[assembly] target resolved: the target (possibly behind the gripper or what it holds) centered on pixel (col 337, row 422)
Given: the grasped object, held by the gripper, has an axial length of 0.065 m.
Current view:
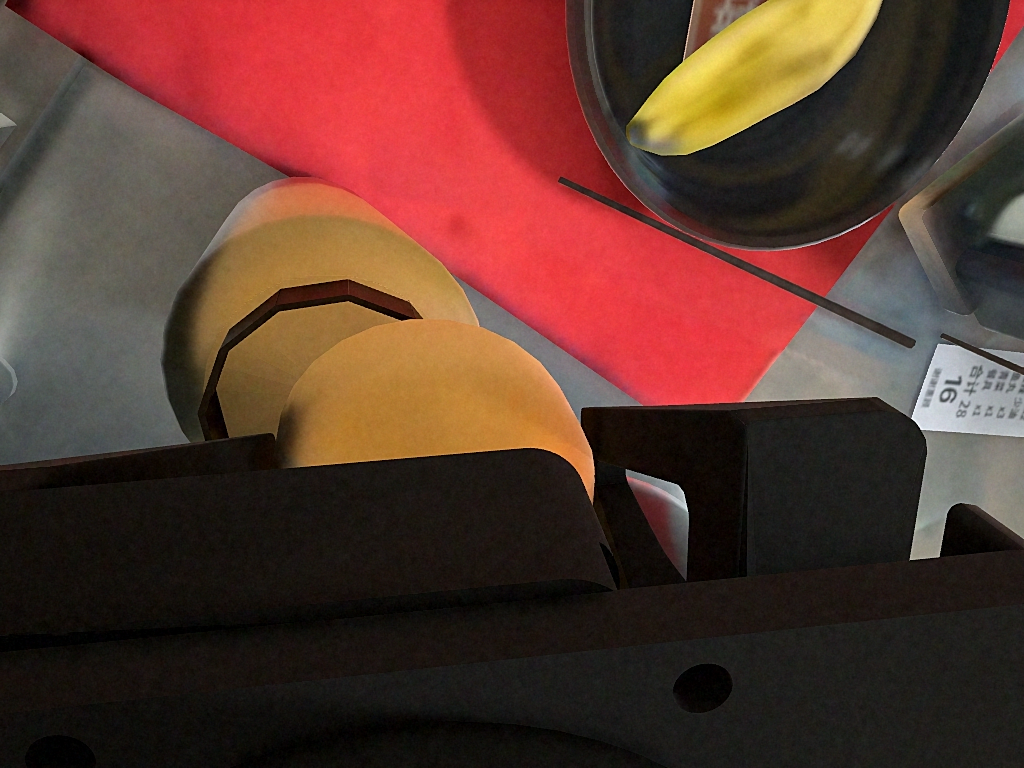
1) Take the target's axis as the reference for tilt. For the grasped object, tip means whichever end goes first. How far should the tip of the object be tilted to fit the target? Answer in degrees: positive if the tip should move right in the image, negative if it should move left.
-5.4°

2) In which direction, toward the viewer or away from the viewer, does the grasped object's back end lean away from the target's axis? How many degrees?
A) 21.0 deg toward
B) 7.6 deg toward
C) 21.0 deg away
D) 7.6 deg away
D

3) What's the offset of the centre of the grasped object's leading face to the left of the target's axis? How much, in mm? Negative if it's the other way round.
-18.3

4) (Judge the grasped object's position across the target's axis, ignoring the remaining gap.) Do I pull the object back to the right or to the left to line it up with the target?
left

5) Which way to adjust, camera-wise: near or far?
Near.

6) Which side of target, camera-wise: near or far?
Far.
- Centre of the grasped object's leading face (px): [430, 454]
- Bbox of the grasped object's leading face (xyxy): [278, 319, 574, 566]
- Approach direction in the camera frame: [-0.21, -0.34, 0.91]
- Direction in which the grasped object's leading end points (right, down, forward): [-0.13, -0.47, 0.87]
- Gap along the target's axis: 10.5 mm
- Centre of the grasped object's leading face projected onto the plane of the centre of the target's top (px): [425, 434]
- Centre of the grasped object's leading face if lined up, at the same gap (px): [336, 442]
